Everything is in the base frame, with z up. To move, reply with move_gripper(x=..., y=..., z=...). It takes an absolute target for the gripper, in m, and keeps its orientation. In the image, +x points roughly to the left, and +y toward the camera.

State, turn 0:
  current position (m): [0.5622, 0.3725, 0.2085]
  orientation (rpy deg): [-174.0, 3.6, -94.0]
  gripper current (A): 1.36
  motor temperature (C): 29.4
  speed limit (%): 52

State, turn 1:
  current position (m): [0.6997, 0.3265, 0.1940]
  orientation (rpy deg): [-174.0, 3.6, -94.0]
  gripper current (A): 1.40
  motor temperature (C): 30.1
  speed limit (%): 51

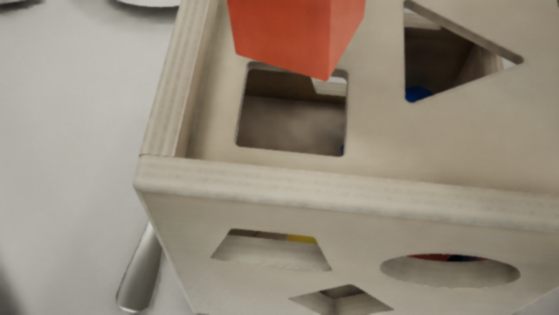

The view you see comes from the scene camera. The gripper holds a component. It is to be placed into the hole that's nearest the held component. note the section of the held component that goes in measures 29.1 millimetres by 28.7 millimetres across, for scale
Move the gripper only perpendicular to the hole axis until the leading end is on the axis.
move_gripper(x=0.6998, y=0.3339, z=0.1940)

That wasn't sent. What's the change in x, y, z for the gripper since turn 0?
[0.1375, -0.0460, -0.0145]
